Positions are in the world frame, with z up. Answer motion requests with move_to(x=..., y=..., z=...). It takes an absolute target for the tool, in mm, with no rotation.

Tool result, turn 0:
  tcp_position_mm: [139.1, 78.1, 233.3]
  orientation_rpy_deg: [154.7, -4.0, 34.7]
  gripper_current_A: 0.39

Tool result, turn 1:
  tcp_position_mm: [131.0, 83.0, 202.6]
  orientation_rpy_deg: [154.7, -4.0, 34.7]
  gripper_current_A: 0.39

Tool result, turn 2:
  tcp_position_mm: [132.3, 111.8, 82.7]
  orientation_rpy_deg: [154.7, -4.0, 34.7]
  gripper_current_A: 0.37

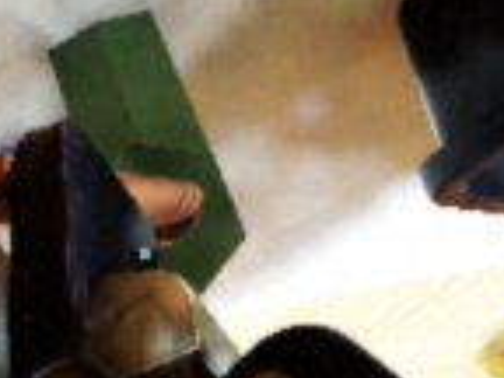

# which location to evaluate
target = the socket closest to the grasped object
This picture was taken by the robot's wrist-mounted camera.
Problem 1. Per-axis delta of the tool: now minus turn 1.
[1.3, 28.8, -119.9]

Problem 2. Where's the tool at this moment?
[132.3, 111.8, 82.7]

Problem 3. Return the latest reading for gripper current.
0.37 A
